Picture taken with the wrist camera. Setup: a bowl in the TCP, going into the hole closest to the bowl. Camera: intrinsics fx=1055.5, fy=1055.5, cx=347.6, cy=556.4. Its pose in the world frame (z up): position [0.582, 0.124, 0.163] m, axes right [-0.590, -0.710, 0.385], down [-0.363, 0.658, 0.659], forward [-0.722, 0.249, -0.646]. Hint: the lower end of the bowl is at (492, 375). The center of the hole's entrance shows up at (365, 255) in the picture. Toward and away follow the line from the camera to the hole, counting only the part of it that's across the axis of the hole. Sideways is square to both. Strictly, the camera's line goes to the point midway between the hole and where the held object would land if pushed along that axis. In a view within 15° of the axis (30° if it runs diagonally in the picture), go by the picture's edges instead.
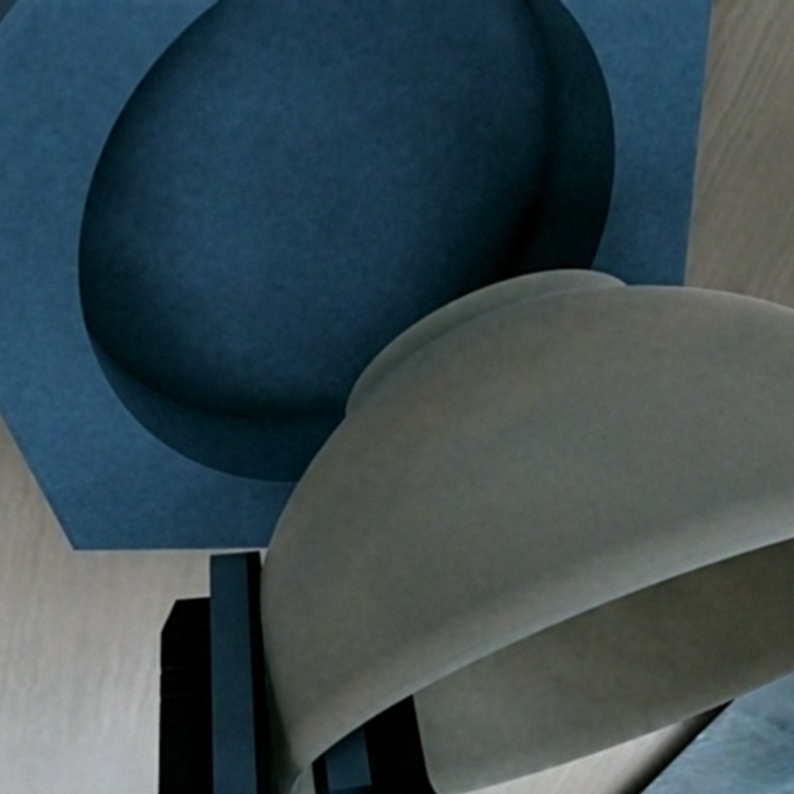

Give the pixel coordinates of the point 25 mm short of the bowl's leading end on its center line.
(552, 513)
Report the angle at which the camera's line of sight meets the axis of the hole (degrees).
37
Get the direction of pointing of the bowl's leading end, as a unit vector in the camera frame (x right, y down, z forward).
[-0.31, -0.88, 0.37]
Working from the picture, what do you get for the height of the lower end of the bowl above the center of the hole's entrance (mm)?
9
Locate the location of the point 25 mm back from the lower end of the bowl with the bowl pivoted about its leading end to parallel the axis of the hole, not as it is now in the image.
(576, 472)
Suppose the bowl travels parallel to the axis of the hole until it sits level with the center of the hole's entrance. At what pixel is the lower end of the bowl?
(465, 344)
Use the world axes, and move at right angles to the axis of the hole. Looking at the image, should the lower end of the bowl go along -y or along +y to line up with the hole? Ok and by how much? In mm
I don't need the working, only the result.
1 mm +y
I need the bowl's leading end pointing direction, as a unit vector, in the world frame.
[0.23, -0.27, -0.94]
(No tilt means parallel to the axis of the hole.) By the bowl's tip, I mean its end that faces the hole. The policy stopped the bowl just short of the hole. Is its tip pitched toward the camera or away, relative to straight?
Its tip is pitched toward the camera.
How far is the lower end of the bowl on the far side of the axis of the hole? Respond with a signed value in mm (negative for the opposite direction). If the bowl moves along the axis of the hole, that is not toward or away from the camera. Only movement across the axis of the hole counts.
+27
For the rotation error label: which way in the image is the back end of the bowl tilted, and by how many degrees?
Left, 15°
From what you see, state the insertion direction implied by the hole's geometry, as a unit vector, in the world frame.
[0.00, 0.00, -1.00]
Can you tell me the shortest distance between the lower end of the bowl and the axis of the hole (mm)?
27
